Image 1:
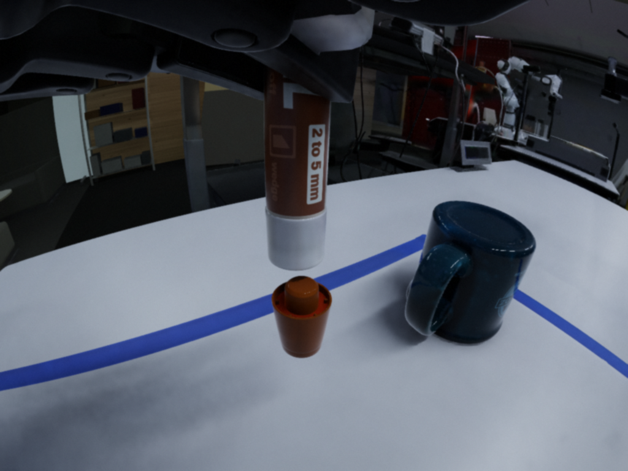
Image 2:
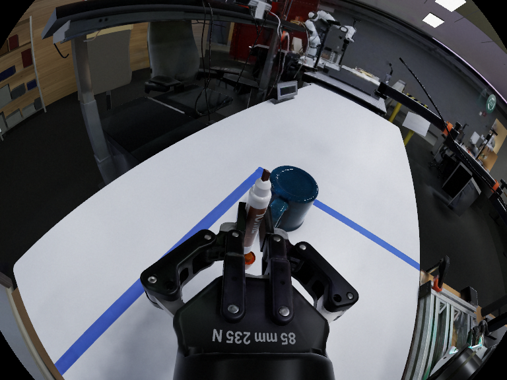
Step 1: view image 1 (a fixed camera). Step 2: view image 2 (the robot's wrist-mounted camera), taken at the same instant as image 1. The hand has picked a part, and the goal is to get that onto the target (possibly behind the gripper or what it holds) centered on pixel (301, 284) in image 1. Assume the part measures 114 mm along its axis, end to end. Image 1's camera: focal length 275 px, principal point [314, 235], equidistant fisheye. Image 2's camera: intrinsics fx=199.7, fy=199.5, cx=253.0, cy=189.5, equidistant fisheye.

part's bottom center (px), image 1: [295, 254]
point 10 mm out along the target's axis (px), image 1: [302, 256]
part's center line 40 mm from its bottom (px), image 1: [297, 125]
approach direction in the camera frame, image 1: [-0.03, 0.88, 0.48]
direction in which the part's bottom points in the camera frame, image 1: [-0.03, 0.87, 0.49]
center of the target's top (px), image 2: [248, 255]
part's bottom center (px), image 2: [243, 247]
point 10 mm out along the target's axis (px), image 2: [249, 251]
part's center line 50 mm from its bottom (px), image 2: [251, 222]
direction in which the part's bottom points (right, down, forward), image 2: [-0.18, 0.68, 0.71]
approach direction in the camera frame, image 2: [-0.18, 0.68, 0.71]
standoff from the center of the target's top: 4.4 mm
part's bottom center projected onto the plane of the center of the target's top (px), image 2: [243, 248]
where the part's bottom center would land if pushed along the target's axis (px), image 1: [295, 265]
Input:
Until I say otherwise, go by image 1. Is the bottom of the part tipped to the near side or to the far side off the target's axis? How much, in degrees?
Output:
0 degrees
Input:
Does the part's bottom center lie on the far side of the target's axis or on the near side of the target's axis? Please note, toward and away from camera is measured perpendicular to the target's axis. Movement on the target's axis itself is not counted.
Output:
far side
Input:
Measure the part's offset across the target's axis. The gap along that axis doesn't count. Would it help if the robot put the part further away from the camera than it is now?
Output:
No
